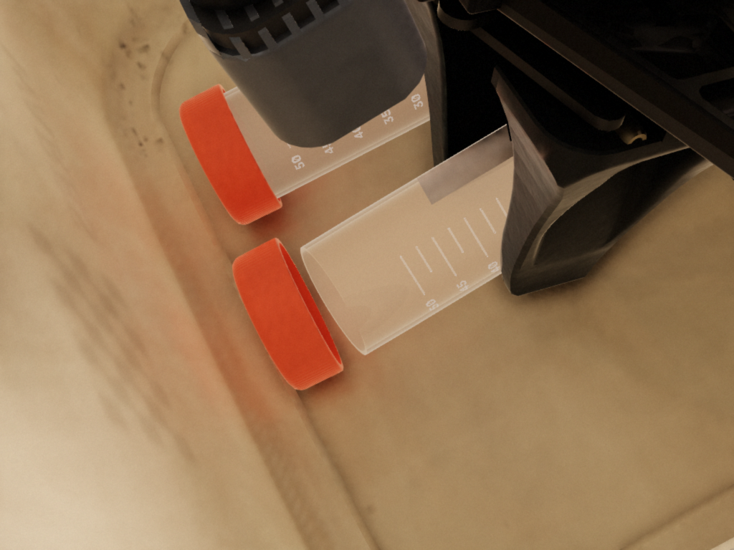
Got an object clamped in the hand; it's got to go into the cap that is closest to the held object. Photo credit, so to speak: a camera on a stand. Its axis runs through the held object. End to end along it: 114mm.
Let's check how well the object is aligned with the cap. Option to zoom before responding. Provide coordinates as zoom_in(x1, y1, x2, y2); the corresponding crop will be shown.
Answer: zoom_in(170, 100, 500, 430)
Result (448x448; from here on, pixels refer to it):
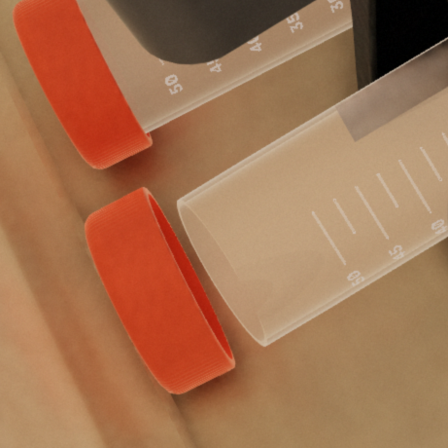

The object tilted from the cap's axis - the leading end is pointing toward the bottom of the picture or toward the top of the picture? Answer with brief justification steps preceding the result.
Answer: Leading end at (222, 272)
30 mm back along its center line: (369, 183)
If it were straight, that would be at (375, 194)
The difference has a component of 12.3 px toward the top of the picture
At about 5.76 px/mm, that's 12.3 / 5.76 = 2.1 mm
Its tail end leans asin(2.1 / 30) = 4° that way, so its leading end points toward the bottom of the picture
Answer: down

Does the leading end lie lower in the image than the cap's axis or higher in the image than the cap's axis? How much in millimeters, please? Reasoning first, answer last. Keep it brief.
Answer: Leading end at (222, 272), cap at (190, 276)
Gap along the axis ≈ 5.1 mm
Pushed straight in, it lands at (196, 285)
Its miss has a component of 11.2 px toward the bottom of the picture
Scale that way ≈ 5.76 px/mm
Offset = 11.2 / 5.76 = 1.9 mm
Answer: lower, 1.9 mm

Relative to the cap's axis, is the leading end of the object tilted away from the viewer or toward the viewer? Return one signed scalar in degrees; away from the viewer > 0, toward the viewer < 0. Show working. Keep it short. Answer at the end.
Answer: If it were straight, the object would be seen about 87° from end-on
It's seen about 82° from end-on
Its tail end leans 87 - 82 = 5° toward the viewer, so its leading end points away from the viewer
Answer: 5
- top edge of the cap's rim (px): (148, 193)
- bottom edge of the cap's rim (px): (232, 359)
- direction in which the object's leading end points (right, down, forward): [-0.85, 0.51, 0.11]
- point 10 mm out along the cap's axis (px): (242, 250)
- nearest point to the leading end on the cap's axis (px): (216, 263)
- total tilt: 7°
